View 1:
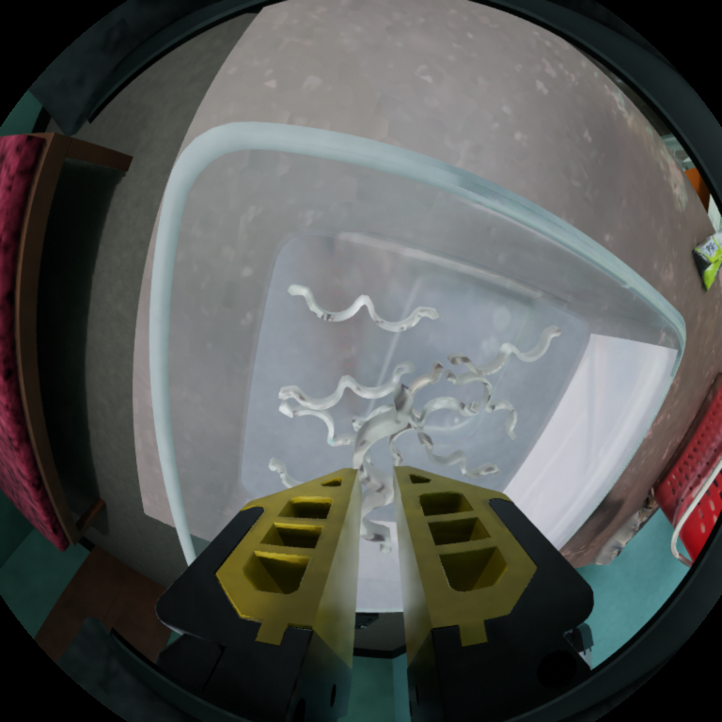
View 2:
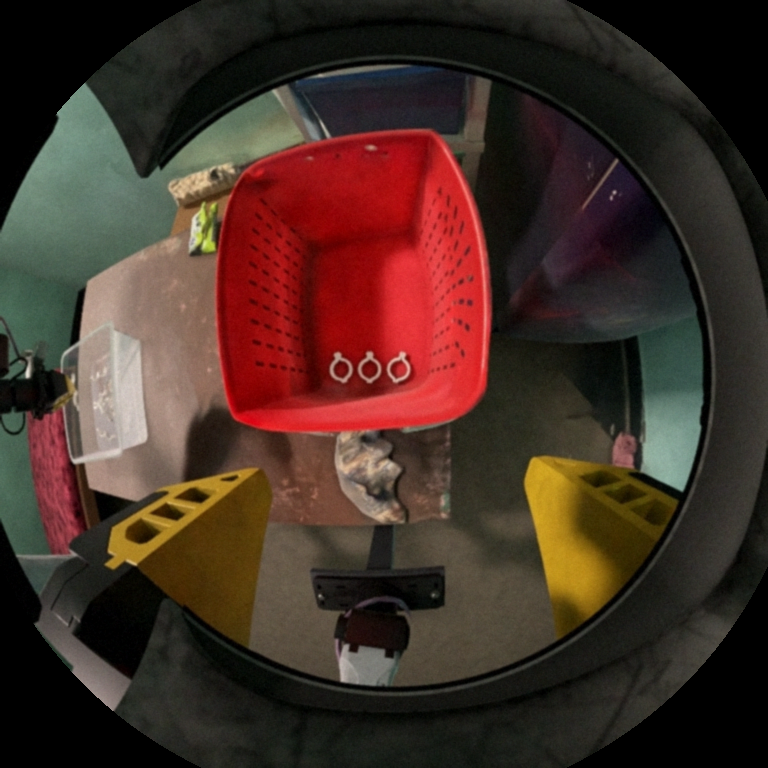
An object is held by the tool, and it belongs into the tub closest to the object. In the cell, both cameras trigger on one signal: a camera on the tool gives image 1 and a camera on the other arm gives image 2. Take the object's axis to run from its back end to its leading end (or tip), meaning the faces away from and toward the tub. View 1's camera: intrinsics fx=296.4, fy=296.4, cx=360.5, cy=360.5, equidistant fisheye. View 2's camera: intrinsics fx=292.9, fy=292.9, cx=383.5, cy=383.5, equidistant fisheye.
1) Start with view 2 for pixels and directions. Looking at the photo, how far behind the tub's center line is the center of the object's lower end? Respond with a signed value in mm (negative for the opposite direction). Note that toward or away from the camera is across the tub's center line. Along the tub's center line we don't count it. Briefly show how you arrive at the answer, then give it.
View 2: leading end at [76, 393], tub at [84, 397]
View 1: leading end at [376, 480], tub at [448, 512]
Let g be the gap along the axis, d the offset away from view 2's camera, and s the offset downward in view 2
s ≈ -8.6 mm
In view 2 it looks 19.2 mm out along the axis: 0.88 g + 0.48 d = 19.2
In view 1 it looks -18.8 mm out along the axis: 0.82 g - 0.42 d + 0.39 s = -18.8
Solving: g = 0.9 mm, d = 38.4 mm
=> 38.4

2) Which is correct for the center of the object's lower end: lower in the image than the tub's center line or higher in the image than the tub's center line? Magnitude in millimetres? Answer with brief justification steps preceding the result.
Leading end at [76, 393], tub at [84, 397]
Gap along the axis ≈ 1.0 mm
Pushed straight in, it lands at [76, 393]
Its miss has a component of 4.5 px toward the top of the picture
Scale that way ≈ 0.53 px/mm
Offset = 4.5 / 0.53 = 8.5 mm
=> Higher, 8.5 mm

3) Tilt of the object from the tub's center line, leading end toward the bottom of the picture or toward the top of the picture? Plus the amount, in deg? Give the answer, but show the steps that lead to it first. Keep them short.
Leading end at [76, 393]
10 mm back along its center line: [72, 393]
If it were straight, that would be at [72, 393]
The difference has a component of 0.2 px toward the bottom of the picture
At about 0.52 px/mm, that's 0.2 / 0.52 = 0.4 mm
Its back end leans asin(0.4 / 10) = 2° that way, so its leading end points toward the top of the picture
=> Up, 2 degrees

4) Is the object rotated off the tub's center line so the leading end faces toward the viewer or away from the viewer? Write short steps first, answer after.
If it were straight, the object would be seen about 63° from end-on
It's seen about 66° from end-on
Its back end leans 66 - 63 = 3° away from the viewer, so its leading end points toward the viewer
=> Toward
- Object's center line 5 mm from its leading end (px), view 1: [376, 491]
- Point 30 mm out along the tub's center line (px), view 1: [468, 571]
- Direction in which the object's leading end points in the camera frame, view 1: [0.01, -0.39, 0.92]
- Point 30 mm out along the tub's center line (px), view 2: [72, 397]
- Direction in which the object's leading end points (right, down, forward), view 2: [0.10, -0.02, 0.99]
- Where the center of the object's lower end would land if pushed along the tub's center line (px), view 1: [375, 478]

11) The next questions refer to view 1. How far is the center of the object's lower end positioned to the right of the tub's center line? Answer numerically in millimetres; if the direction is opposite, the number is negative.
-23.4

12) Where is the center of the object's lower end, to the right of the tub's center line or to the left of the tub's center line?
Left

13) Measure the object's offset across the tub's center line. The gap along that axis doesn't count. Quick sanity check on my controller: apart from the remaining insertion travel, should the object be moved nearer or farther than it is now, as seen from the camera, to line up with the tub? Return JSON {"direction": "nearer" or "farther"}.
{"direction": "farther"}

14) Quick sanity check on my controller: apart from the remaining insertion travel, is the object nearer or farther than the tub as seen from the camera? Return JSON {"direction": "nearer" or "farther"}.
{"direction": "nearer"}
